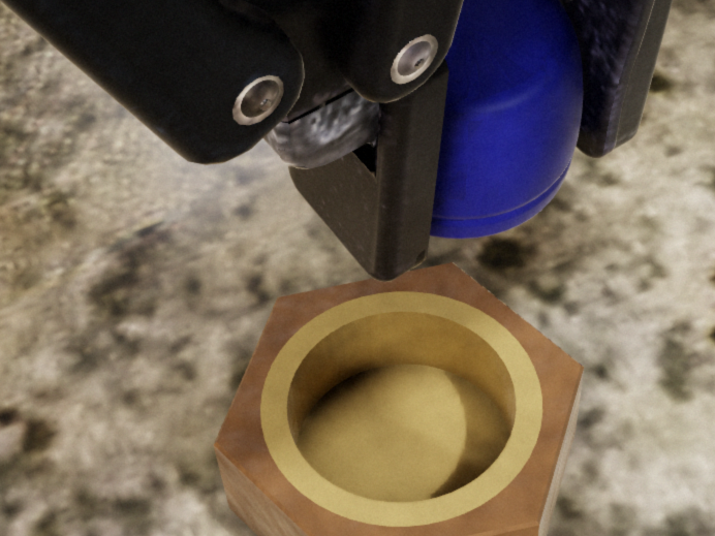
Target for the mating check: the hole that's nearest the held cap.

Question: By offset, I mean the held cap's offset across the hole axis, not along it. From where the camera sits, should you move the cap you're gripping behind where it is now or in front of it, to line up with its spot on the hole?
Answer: In front

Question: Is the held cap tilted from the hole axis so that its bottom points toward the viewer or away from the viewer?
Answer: away

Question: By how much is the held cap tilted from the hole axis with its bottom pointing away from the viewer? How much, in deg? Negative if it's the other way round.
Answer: 4

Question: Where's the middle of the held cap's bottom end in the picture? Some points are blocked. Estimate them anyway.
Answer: (455, 152)

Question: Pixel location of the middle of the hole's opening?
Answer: (401, 402)

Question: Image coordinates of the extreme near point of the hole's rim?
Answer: (402, 502)

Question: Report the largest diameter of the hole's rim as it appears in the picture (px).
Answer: 229

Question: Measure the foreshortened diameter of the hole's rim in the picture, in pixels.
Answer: 190

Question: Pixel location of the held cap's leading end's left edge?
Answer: (341, 151)

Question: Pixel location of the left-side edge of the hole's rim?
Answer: (286, 405)

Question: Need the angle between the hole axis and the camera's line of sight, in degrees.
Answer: 34

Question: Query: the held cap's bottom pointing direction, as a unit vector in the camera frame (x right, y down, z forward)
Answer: [-0.04, 0.49, 0.87]

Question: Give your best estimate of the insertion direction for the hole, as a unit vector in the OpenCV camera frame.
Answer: [0.02, 0.54, 0.84]

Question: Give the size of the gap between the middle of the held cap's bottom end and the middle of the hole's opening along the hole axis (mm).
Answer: 31

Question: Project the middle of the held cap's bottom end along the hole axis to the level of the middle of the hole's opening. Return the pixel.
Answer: (454, 296)

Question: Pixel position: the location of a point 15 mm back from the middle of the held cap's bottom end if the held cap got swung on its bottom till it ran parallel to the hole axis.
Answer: (455, 68)
